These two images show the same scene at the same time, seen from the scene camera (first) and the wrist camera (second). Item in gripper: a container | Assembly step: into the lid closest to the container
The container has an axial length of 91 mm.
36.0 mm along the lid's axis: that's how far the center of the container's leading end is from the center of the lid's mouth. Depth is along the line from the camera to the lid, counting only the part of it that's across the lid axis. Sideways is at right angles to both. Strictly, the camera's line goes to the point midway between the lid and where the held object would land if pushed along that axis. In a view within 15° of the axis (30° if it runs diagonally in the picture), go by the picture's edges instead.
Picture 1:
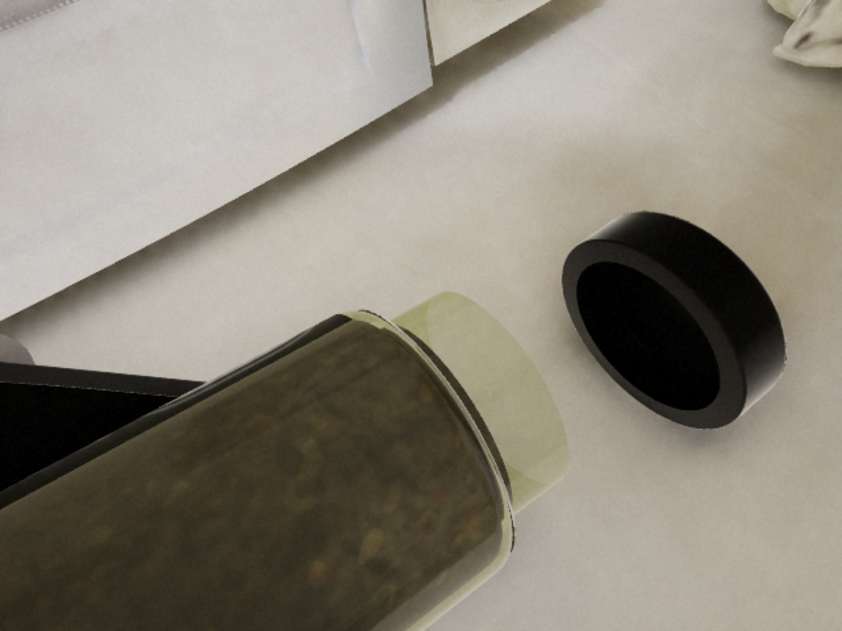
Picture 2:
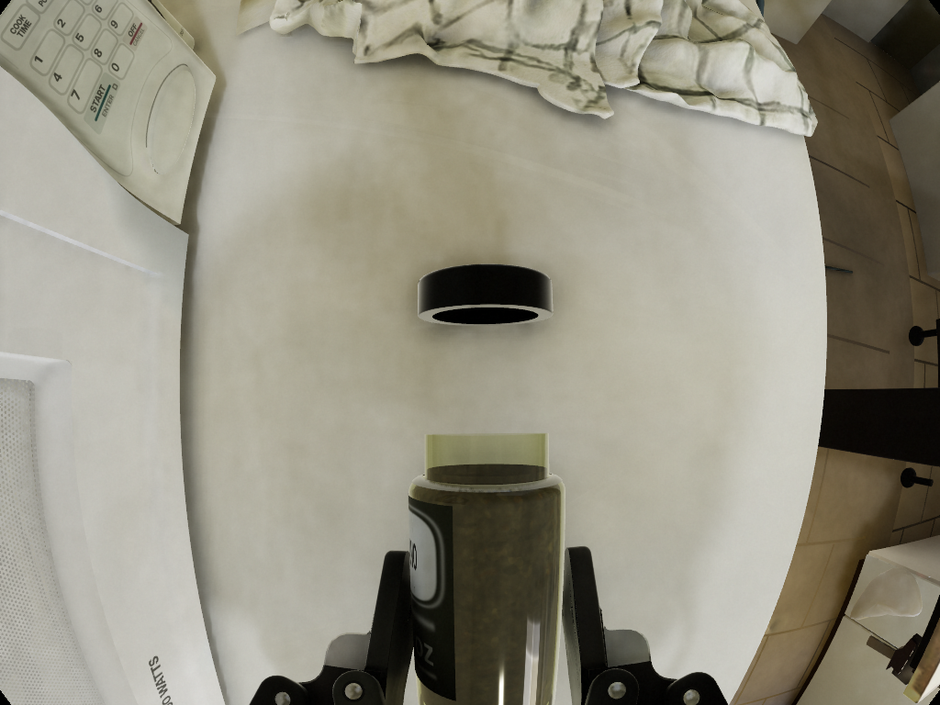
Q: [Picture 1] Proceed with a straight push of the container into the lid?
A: No. Tilt the container's rear end 3.1° toward the bottom of the picture and 6.1° to the far side, pivoting on its leading end. Move the container 8.7 mm toward the bottom of the picture and 16.8 mm to the far side. Then slide it straight in.
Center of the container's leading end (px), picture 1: (490, 388)
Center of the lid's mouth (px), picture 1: (640, 337)
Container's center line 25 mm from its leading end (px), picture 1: (355, 475)
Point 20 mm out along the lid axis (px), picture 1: (566, 395)
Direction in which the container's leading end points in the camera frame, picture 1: [0.82, -0.46, 0.35]
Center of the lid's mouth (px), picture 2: (485, 316)
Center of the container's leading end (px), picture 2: (486, 434)
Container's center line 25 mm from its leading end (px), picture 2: (487, 521)
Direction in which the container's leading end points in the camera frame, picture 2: [-0.01, -0.98, 0.19]
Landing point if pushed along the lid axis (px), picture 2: (485, 306)
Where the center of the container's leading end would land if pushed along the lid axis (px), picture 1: (649, 270)
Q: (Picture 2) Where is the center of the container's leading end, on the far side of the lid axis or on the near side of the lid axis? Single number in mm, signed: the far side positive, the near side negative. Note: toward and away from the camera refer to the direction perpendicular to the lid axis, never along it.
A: -18.9
